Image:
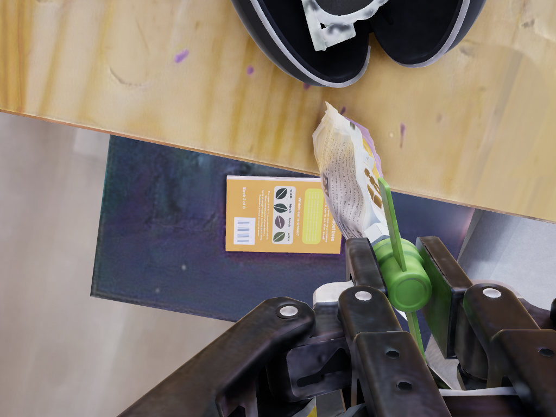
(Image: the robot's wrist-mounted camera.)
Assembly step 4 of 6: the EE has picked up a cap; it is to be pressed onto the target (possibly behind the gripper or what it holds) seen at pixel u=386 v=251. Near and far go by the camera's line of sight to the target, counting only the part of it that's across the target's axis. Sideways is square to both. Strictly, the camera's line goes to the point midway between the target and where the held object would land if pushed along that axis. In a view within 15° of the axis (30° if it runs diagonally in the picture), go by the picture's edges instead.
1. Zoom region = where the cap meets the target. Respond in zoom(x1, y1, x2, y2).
zoom(340, 210, 440, 310)
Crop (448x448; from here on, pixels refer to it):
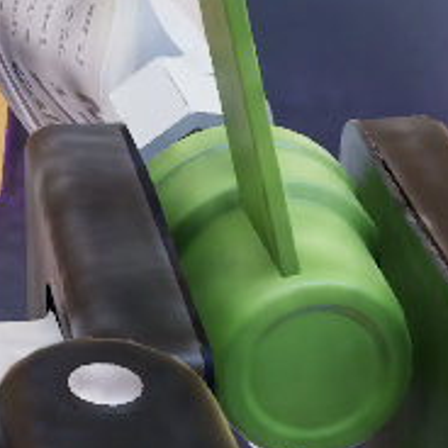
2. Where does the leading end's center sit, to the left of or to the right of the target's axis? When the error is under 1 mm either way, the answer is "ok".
ok
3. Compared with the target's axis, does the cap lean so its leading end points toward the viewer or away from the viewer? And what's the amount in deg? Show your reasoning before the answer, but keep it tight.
If it were straight, the cap would be seen about 27° from end-on
It's seen about 30° from end-on
Its back end leans 30 - 27 = 3° away from the viewer, so its leading end points toward the viewer
Answer: Toward, 3°
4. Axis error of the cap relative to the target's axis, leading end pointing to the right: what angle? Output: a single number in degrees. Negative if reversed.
-1
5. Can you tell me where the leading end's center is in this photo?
(233, 237)
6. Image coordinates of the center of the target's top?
(210, 187)
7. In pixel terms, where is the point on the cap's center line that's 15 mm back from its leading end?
(296, 337)
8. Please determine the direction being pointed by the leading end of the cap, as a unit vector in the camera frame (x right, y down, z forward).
[-0.07, -0.33, 0.94]
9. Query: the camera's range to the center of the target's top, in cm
17.8 cm
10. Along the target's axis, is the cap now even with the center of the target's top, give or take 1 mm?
No
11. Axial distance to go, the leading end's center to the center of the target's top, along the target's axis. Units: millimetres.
8.1 mm
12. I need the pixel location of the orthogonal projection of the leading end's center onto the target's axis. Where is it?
(235, 231)
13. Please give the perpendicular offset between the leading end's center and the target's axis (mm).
0.6 mm
